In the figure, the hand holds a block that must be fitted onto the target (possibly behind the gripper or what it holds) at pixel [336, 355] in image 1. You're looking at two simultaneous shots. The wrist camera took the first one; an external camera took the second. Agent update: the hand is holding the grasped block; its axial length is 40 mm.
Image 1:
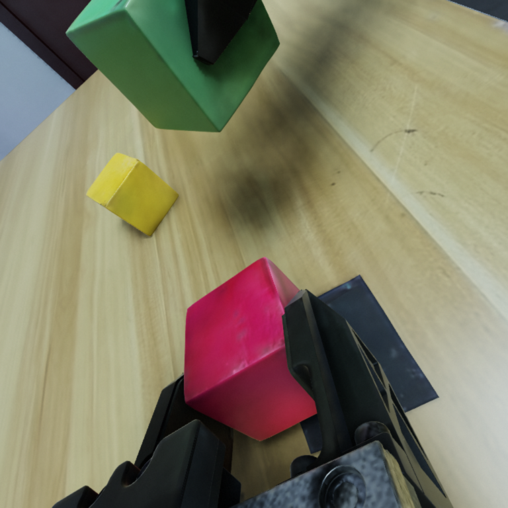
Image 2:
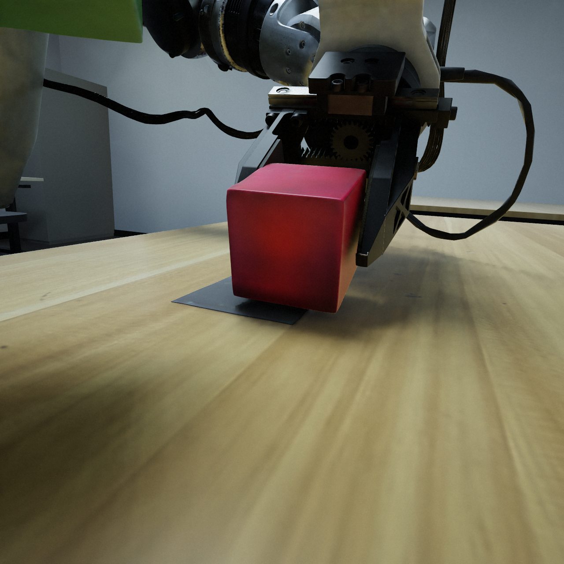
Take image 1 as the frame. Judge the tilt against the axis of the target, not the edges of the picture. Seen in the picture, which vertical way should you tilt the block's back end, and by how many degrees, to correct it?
Down, 8°

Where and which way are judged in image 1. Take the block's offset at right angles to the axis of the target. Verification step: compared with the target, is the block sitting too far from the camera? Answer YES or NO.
YES

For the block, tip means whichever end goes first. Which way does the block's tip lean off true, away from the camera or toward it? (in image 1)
Toward

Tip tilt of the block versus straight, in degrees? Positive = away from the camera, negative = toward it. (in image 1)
-13°

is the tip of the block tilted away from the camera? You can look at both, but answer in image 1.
no

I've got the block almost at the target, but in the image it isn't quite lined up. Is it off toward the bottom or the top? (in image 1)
bottom

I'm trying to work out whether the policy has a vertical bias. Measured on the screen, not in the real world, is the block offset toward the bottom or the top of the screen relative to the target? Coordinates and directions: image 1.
Bottom

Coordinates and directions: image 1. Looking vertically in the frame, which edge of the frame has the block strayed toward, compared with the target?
The bottom edge
